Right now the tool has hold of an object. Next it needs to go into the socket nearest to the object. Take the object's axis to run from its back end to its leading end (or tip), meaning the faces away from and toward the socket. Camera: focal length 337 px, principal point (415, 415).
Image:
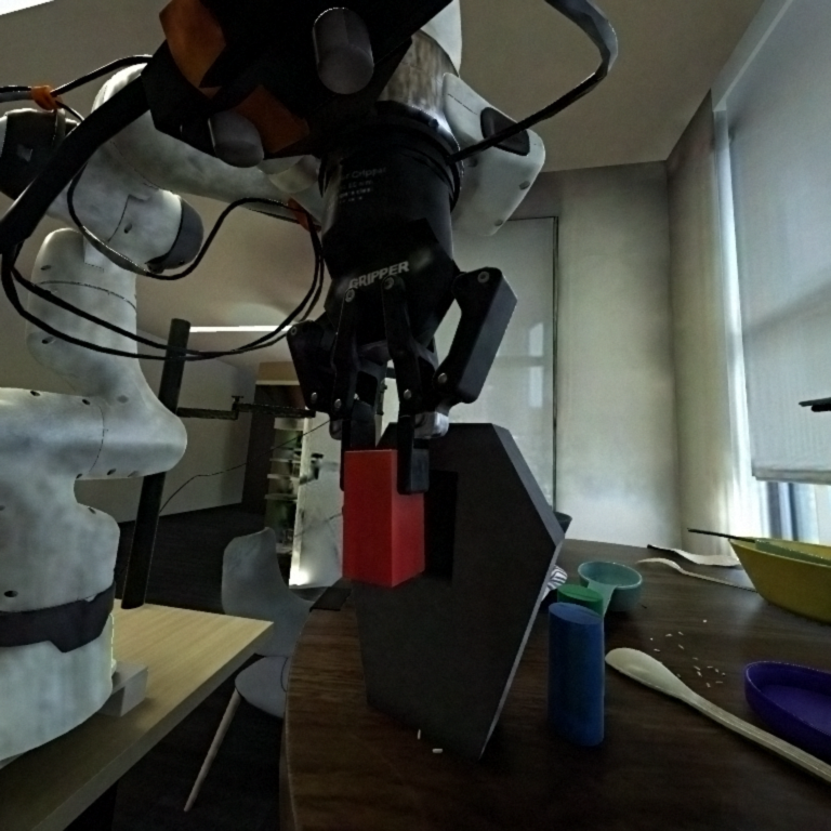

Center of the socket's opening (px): (429, 524)
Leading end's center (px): (400, 507)
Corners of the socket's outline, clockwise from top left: (409, 467), (457, 471), (451, 588), (402, 574)
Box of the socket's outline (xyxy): [402, 467, 457, 588]
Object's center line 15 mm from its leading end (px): (384, 511)
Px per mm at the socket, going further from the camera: 1.5
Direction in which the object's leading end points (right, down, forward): [0.52, 0.12, 0.84]
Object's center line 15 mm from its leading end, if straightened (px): (384, 510)
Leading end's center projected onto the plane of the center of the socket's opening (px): (418, 504)

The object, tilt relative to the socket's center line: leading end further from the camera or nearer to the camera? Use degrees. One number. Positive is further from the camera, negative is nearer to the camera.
-1

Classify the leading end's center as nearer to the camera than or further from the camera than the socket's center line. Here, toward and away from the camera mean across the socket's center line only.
Further

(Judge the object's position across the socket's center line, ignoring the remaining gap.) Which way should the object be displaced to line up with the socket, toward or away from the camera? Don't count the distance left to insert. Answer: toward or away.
toward

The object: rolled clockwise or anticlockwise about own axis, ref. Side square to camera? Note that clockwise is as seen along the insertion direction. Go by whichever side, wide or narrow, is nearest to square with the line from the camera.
Clockwise

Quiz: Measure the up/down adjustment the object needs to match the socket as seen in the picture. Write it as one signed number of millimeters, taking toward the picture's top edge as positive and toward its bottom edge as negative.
-11.8 mm

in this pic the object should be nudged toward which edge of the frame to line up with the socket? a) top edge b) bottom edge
b

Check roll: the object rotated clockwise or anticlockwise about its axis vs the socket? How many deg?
5° anticlockwise

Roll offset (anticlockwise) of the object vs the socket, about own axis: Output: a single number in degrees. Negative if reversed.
5
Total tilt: 2°
